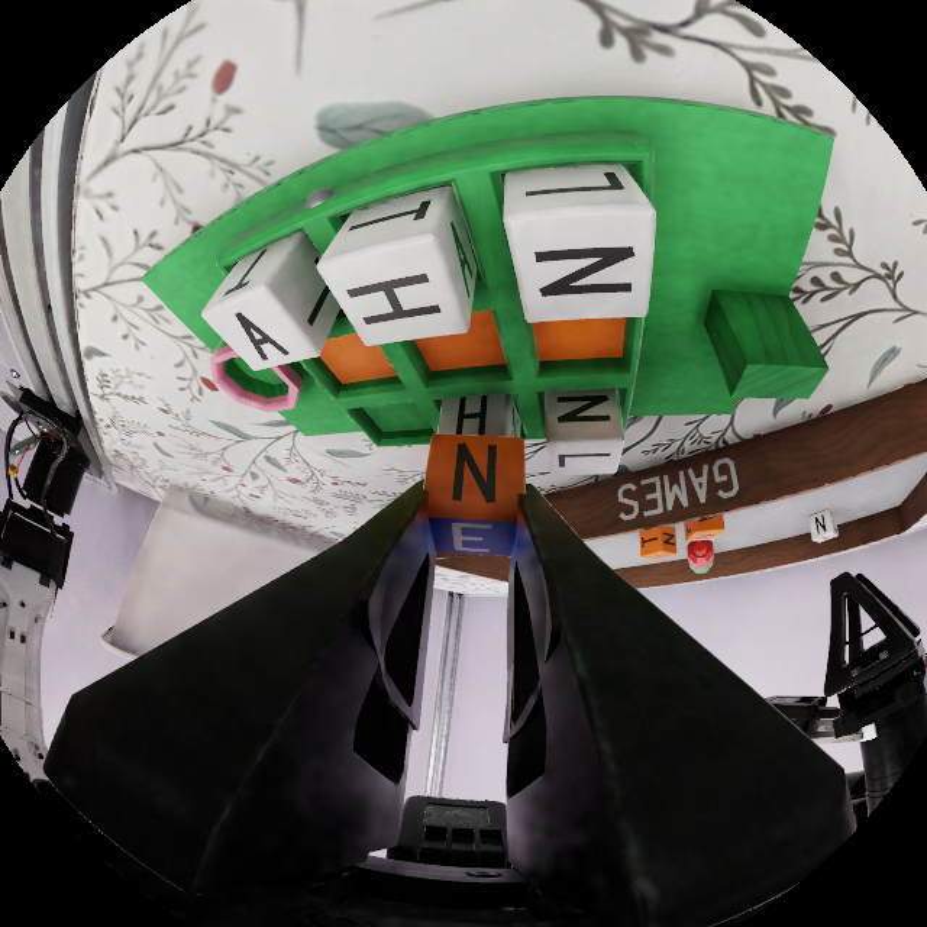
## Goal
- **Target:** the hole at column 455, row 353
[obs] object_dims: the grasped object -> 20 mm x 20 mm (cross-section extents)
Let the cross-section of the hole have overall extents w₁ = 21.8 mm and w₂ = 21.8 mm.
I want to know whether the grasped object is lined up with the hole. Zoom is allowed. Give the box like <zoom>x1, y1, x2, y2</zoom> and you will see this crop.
<zoom>210, 270, 620, 680</zoom>
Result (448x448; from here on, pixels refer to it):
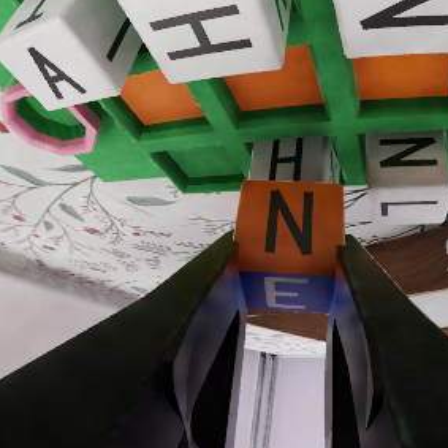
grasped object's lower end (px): (292, 208)
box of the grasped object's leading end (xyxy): [241, 176, 344, 234]
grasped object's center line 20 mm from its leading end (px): (286, 294)
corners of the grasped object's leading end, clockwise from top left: (241, 176), (344, 180), (334, 234), (249, 230)
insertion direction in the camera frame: [0.10, -0.90, 0.43]
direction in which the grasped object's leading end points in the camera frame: [0.07, -0.82, 0.57]
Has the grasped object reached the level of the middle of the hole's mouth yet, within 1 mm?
no
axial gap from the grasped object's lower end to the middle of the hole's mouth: 21 mm
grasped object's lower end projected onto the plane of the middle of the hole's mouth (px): (299, 128)
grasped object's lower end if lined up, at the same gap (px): (256, 176)
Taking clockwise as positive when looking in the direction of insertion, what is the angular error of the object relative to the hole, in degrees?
13.3°
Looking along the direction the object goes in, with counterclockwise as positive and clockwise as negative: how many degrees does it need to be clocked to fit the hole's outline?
13.3°
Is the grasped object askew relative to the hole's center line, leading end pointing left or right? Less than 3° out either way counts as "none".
none
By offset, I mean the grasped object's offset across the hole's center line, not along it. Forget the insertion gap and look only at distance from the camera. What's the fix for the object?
Move it toward the camera.
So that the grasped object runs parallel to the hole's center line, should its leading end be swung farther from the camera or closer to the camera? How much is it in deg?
closer, 9.5°
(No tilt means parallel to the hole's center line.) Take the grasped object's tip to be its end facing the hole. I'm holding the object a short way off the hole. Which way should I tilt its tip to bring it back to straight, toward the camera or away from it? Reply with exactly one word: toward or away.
toward
